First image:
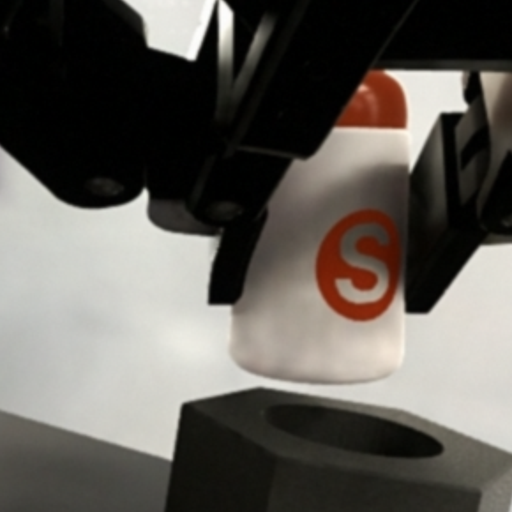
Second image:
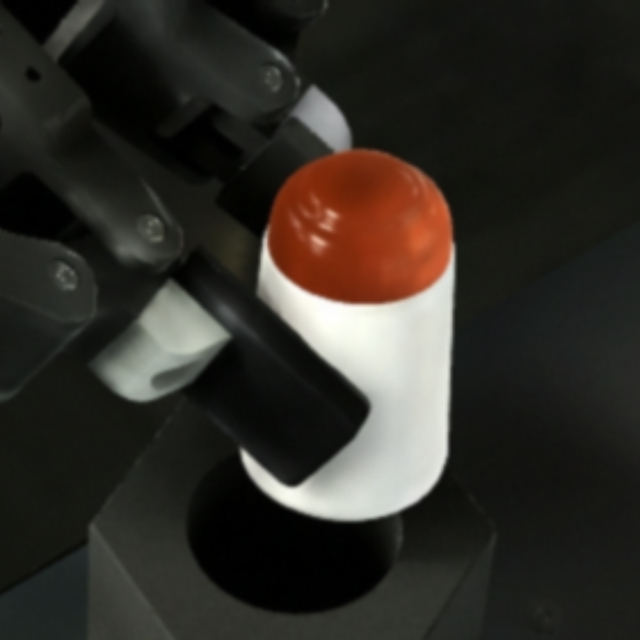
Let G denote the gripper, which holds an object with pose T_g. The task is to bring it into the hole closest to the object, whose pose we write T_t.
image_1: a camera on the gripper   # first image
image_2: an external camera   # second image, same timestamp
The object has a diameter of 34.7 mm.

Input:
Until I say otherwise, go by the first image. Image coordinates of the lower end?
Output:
[312, 366]
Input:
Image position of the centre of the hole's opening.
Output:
[350, 428]
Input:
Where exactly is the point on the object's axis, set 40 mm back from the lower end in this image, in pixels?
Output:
[325, 163]
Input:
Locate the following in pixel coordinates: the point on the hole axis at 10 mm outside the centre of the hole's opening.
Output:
[360, 380]
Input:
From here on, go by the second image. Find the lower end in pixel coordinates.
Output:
[341, 457]
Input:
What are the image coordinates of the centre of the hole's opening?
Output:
[294, 525]
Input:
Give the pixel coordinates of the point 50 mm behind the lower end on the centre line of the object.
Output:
[361, 225]
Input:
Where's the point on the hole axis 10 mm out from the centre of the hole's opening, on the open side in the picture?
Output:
[297, 489]
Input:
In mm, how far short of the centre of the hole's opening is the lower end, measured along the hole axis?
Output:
10.7 mm
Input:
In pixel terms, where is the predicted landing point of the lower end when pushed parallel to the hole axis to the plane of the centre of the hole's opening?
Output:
[337, 496]
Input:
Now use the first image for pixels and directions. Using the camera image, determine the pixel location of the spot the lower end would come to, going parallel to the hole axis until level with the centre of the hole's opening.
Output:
[303, 417]
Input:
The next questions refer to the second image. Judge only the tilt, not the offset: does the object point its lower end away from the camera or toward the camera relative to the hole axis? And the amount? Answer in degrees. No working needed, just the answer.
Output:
toward, 8°
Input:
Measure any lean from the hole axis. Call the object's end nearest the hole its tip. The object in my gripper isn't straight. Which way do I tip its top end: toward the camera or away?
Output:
Toward the camera.
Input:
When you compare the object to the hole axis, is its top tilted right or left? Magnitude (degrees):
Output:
left, 1°
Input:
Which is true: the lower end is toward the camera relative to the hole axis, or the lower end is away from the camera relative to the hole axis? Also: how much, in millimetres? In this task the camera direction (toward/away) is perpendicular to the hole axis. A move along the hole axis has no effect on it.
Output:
away, 7.0 mm
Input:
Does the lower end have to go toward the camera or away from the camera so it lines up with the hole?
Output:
toward
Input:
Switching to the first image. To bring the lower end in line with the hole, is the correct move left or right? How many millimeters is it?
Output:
right, 9.6 mm
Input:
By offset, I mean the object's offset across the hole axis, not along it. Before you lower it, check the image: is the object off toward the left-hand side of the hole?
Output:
Yes
